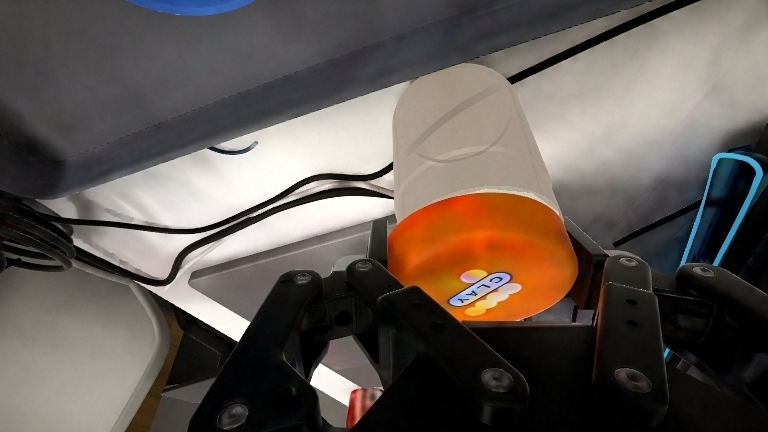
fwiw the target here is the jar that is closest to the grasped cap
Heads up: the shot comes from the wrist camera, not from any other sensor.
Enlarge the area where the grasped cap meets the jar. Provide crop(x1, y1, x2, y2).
crop(330, 110, 650, 430)
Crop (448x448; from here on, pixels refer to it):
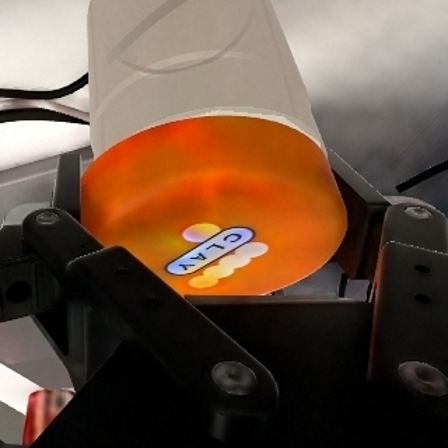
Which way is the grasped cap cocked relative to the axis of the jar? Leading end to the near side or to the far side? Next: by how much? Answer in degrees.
1 degree to the near side
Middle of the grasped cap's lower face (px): x=198, y=197
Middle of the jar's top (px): x=208, y=186
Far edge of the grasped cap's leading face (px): x=209, y=253
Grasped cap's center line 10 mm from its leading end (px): x=203, y=227
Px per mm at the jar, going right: 3.5
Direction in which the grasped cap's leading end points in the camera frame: [-0.01, -0.78, 0.63]
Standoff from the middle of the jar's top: 3 mm
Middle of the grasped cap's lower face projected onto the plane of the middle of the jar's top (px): x=196, y=188
